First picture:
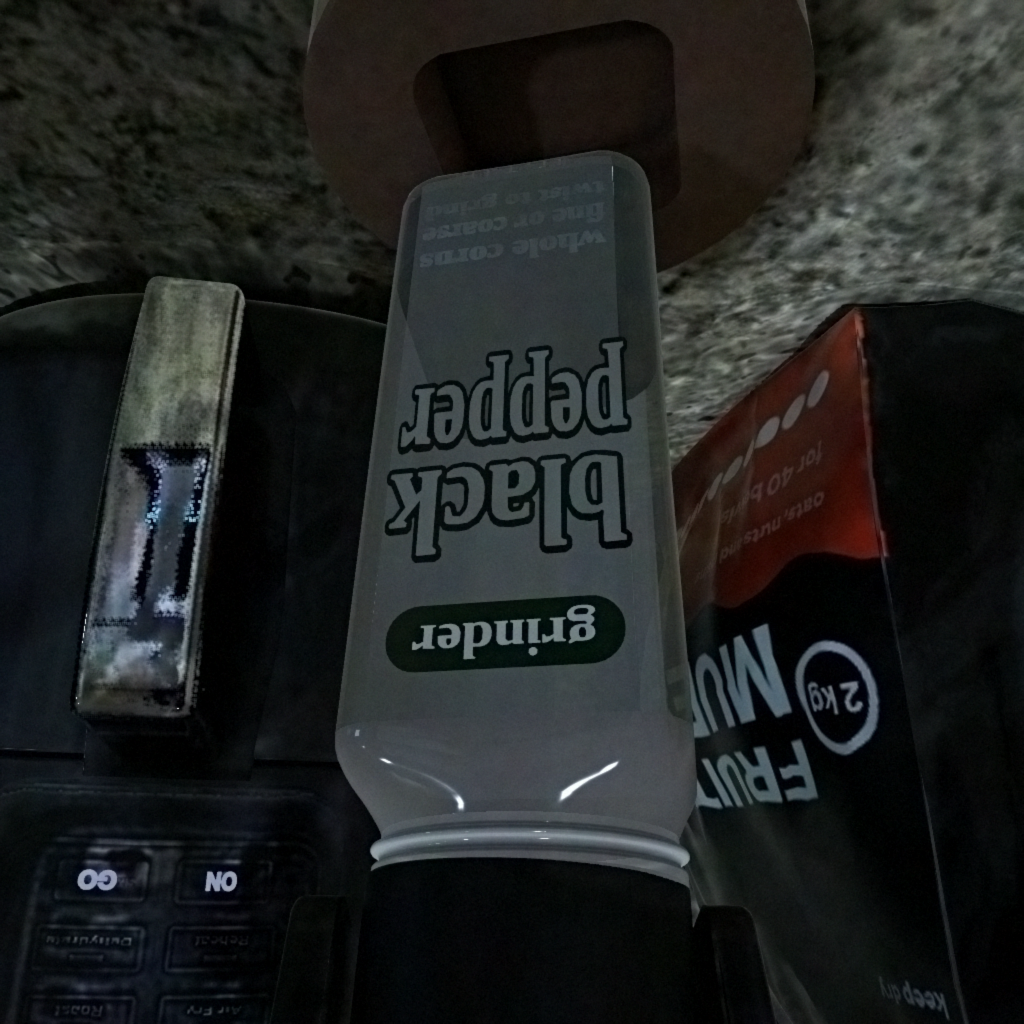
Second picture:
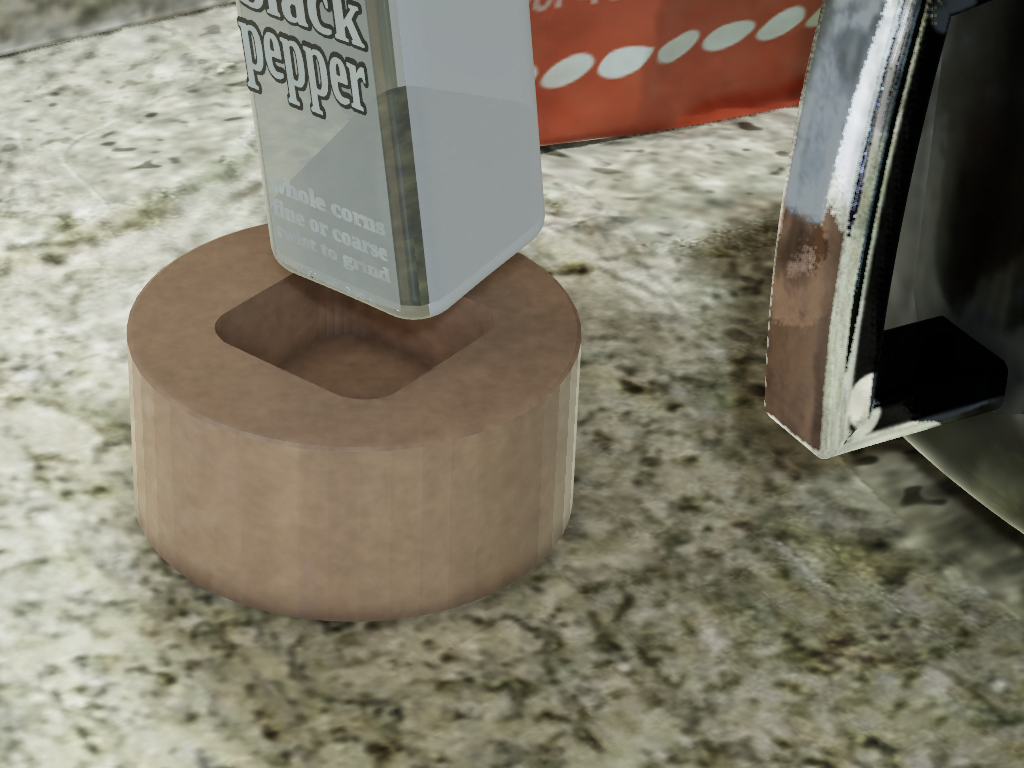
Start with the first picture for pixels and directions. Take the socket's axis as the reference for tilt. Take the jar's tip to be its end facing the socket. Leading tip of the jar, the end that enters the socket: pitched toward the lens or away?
Away
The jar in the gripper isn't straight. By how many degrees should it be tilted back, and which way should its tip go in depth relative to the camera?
9°, tip toward the camera
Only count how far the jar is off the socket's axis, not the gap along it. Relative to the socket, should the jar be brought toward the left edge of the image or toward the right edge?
It should be brought toward the right edge.
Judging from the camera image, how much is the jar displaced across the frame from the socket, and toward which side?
3.7 mm toward the left
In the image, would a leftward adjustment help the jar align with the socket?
No
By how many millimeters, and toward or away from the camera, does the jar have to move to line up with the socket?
13.7 mm toward the camera.
